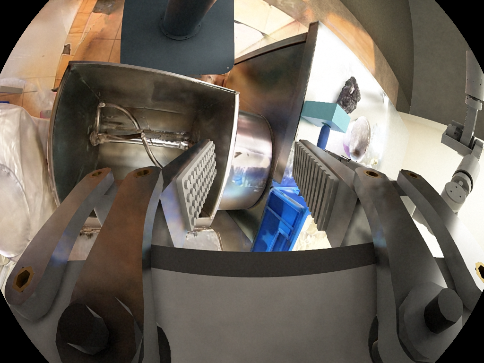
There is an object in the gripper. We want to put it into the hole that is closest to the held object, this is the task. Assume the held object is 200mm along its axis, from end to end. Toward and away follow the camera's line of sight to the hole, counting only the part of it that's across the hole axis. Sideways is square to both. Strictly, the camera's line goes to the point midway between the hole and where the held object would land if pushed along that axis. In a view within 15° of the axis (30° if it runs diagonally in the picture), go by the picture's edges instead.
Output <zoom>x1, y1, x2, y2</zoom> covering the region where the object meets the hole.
<zoom>270, 90, 370, 190</zoom>
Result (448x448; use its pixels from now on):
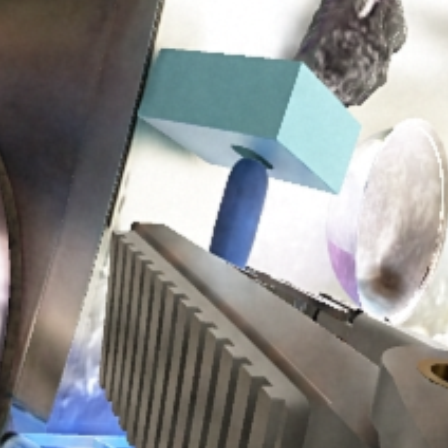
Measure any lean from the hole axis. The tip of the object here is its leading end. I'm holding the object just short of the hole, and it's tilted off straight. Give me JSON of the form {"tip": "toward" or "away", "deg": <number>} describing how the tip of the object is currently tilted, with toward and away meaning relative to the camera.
{"tip": "toward", "deg": 6}
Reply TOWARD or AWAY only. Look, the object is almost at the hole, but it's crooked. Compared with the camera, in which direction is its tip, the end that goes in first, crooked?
TOWARD
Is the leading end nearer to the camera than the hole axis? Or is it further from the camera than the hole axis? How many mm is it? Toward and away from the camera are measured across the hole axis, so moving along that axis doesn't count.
Can't tell exactly from this view: probably between 15.0 mm nearer and 8.0 mm further. I'd look again from closer, or from another side.
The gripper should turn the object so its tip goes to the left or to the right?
So the tip goes to the right.
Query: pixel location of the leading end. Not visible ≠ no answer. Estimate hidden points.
(254, 160)
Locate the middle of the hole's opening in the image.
(252, 157)
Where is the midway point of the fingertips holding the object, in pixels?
(222, 278)
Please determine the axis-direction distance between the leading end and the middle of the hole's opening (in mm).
1.6
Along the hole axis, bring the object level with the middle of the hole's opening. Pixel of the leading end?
(255, 157)
